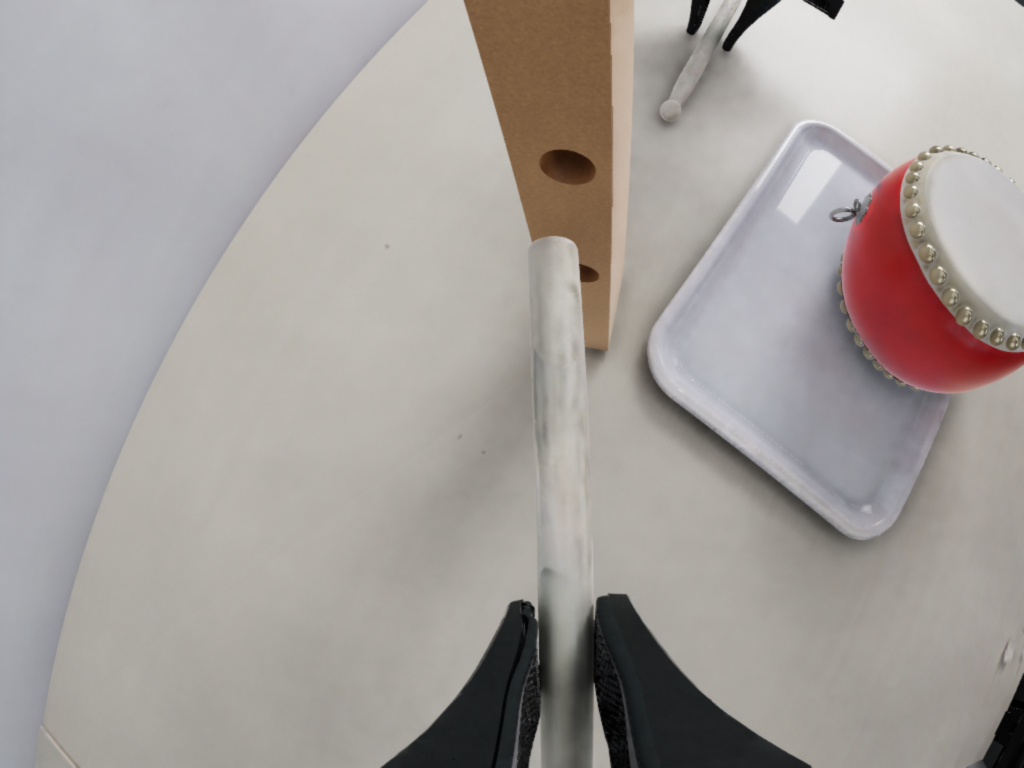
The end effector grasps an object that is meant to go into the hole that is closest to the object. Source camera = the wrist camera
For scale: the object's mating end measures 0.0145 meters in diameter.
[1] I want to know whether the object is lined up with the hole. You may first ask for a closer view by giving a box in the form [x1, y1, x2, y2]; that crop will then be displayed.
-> [450, 60, 770, 380]
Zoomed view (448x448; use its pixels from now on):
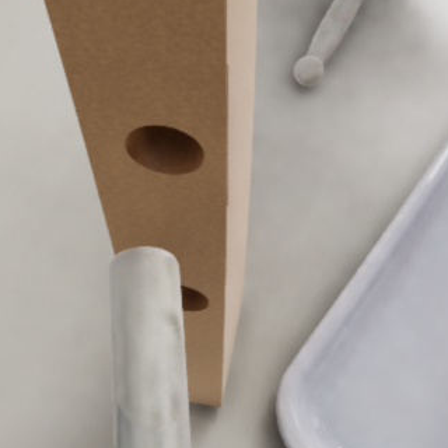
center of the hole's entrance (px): [164, 150]
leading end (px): [142, 257]
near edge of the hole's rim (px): [170, 127]
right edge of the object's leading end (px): [176, 258]
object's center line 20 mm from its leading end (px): [147, 349]
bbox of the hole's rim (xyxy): [125, 125, 204, 174]
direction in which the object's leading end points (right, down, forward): [-0.02, -0.98, 0.18]
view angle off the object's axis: 64°
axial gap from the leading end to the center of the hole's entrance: 21.1 mm
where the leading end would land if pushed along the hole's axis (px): [163, 175]
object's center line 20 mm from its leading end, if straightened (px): [121, 346]
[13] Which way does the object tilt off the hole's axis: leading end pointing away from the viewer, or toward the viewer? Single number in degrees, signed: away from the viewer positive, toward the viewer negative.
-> -1
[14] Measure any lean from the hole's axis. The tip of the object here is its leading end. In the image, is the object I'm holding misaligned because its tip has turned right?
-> No
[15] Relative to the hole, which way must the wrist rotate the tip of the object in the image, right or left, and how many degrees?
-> Right, 15 degrees
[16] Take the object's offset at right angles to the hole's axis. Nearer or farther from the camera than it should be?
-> farther
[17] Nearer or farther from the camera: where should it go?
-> nearer
